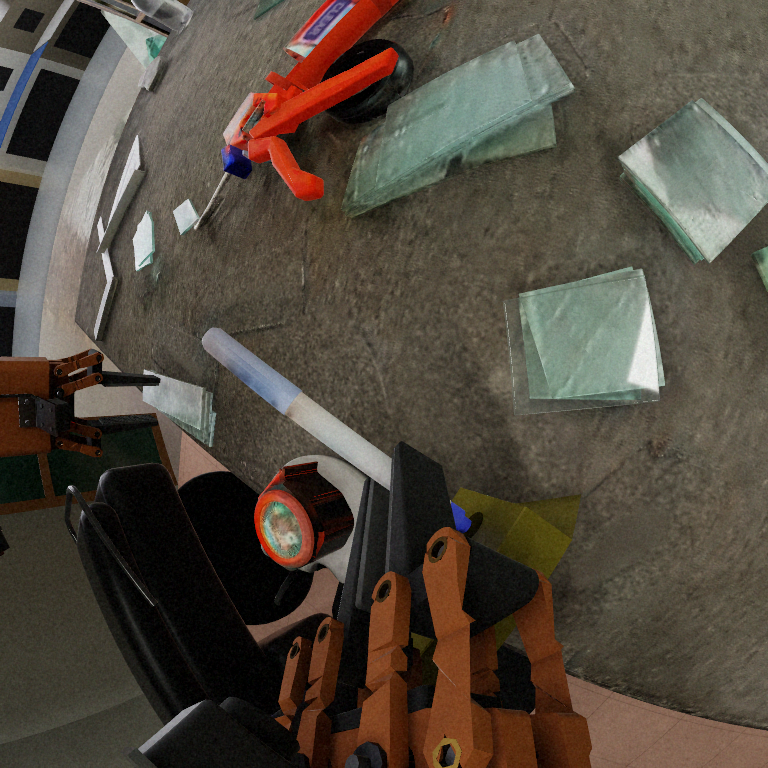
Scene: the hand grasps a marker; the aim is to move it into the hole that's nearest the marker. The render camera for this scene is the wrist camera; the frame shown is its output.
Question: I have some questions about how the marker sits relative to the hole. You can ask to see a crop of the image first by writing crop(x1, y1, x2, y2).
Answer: crop(420, 490, 520, 590)
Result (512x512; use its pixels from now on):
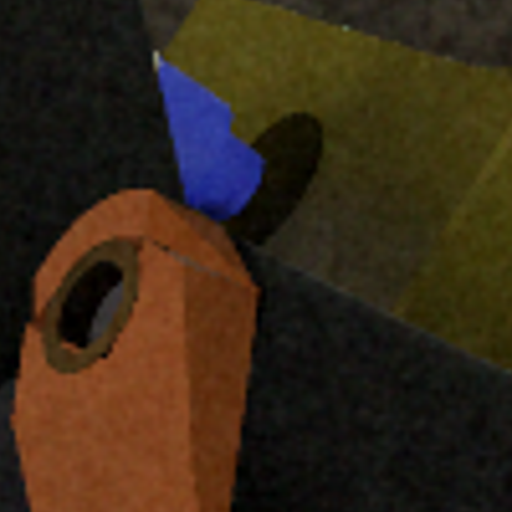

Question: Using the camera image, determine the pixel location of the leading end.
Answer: (236, 187)

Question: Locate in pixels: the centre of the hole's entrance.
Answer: (263, 185)

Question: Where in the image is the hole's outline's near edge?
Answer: (296, 207)

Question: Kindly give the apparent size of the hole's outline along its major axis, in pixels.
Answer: 175 px

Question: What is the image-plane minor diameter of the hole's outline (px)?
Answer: 76 px

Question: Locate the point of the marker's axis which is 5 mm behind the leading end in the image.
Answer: (191, 157)

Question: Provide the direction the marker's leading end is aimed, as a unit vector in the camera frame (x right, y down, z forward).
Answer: [0.80, 0.60, 0.06]

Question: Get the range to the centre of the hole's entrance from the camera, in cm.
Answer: 16.5 cm

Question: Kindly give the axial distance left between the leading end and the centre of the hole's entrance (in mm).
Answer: 2 mm

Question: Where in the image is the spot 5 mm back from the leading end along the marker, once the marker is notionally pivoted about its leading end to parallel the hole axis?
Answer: (191, 157)

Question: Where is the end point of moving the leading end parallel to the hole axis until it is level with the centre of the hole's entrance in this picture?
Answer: (249, 196)

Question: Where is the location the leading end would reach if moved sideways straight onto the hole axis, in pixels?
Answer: (249, 176)

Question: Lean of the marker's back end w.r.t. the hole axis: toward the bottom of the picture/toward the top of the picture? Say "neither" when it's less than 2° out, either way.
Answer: neither

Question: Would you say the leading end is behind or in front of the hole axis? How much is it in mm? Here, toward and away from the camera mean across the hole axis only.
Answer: behind, 1 mm
